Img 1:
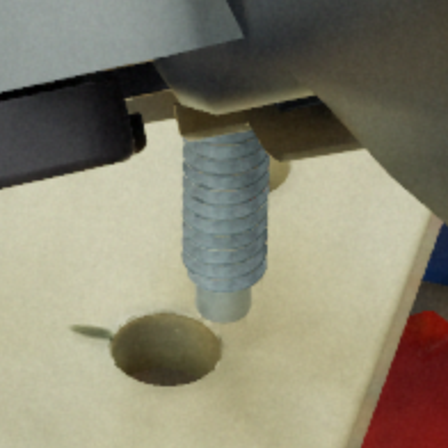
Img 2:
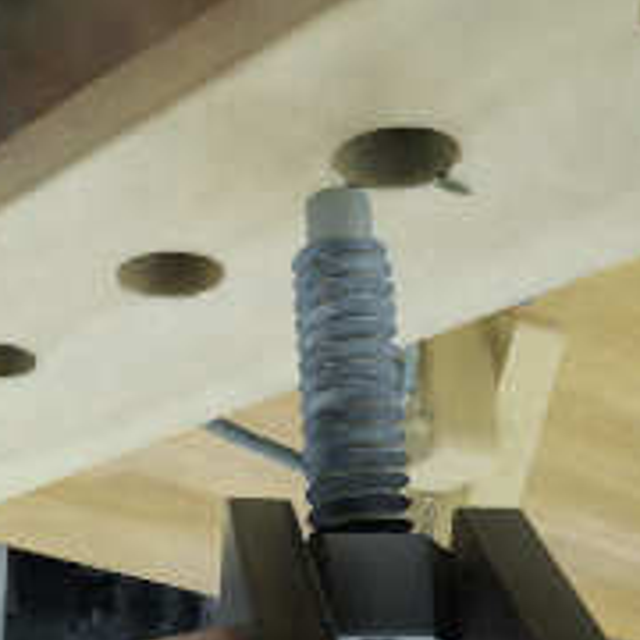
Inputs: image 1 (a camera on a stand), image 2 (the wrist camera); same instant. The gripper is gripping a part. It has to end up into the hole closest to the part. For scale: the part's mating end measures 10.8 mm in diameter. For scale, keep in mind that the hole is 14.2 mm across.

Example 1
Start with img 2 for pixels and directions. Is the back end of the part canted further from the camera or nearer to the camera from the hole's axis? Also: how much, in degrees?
1 degree further
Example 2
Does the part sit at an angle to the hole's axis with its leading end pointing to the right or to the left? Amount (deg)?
1 degree left
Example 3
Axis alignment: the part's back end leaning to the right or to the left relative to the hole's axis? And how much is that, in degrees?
1 degree right
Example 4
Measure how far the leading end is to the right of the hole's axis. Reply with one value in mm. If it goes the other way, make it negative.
-6.8
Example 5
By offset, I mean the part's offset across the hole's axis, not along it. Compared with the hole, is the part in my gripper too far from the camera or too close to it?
It's too close to the camera.
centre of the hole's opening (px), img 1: (165, 347)
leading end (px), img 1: (223, 307)
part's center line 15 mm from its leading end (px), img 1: (224, 218)
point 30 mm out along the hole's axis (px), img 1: (171, 169)
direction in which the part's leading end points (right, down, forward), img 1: [0.01, 0.77, 0.64]
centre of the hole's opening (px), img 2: (396, 159)
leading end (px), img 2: (337, 199)
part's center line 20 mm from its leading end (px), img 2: (349, 365)
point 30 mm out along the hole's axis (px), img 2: (413, 404)
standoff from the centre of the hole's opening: 6.1 mm
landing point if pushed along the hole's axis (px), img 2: (334, 151)
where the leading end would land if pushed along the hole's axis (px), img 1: (221, 342)
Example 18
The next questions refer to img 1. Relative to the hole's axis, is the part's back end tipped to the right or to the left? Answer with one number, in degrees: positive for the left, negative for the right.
+1
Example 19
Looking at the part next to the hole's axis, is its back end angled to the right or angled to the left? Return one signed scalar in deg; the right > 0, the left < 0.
-1
